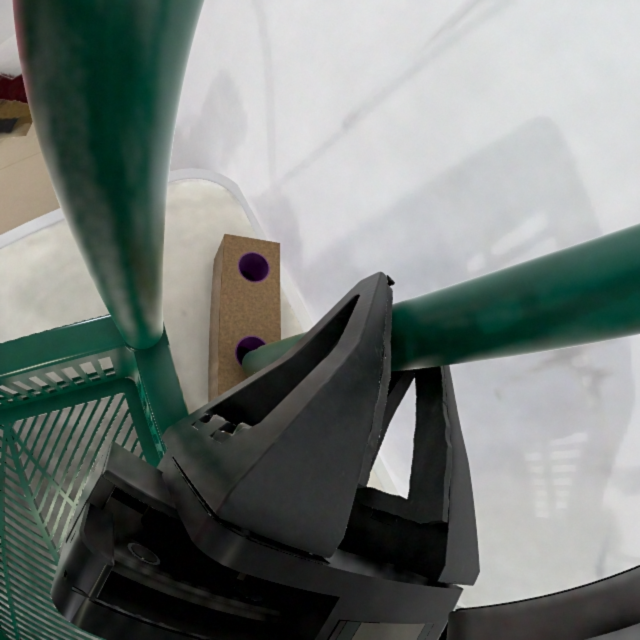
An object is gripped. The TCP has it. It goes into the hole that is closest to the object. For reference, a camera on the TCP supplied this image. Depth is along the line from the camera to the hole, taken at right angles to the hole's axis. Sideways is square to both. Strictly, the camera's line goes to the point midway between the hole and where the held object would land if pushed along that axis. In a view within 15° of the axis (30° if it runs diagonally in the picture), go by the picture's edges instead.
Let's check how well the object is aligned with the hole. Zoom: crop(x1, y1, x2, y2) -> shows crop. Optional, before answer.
crop(190, 310, 300, 420)
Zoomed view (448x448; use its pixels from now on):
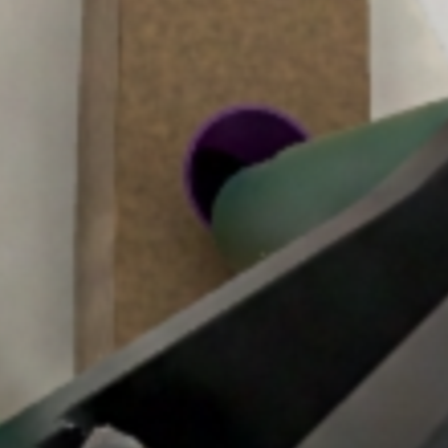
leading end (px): (268, 224)
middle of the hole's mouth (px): (255, 176)
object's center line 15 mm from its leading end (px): (305, 217)
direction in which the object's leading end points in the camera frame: [-0.53, 0.19, 0.83]
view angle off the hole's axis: 19°
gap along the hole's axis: 3.4 mm
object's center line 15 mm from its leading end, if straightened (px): (297, 209)
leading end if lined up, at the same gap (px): (261, 172)
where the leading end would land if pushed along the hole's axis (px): (261, 227)
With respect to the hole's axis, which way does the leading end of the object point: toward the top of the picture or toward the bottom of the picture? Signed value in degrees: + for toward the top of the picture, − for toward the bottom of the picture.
6
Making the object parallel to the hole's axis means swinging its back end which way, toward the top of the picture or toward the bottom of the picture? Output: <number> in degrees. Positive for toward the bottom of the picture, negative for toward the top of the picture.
-6
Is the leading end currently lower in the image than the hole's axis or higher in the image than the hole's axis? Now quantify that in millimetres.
7.3 mm lower
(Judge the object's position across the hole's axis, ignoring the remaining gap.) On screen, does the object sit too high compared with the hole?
No
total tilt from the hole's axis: 6°
